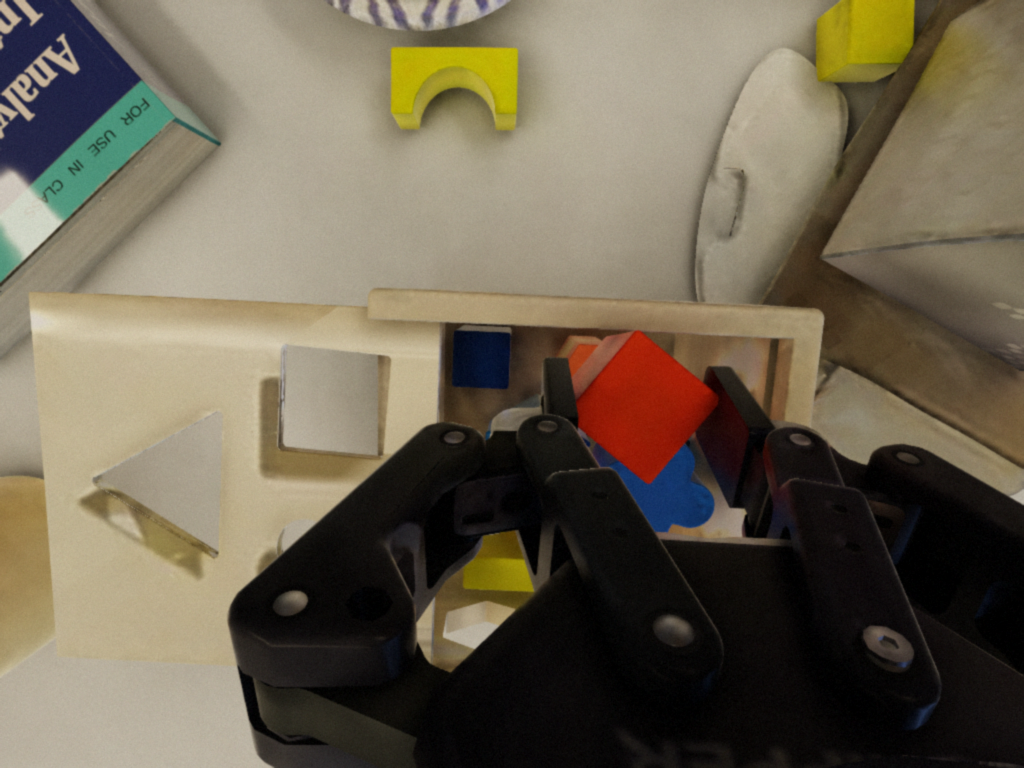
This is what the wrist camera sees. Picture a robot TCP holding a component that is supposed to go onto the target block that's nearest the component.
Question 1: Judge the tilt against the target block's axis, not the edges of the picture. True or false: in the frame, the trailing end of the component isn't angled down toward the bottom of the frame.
True

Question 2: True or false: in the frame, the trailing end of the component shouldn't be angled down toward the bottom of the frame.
False

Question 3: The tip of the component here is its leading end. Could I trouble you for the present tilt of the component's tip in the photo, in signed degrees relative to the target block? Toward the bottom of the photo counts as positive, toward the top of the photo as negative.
+6°
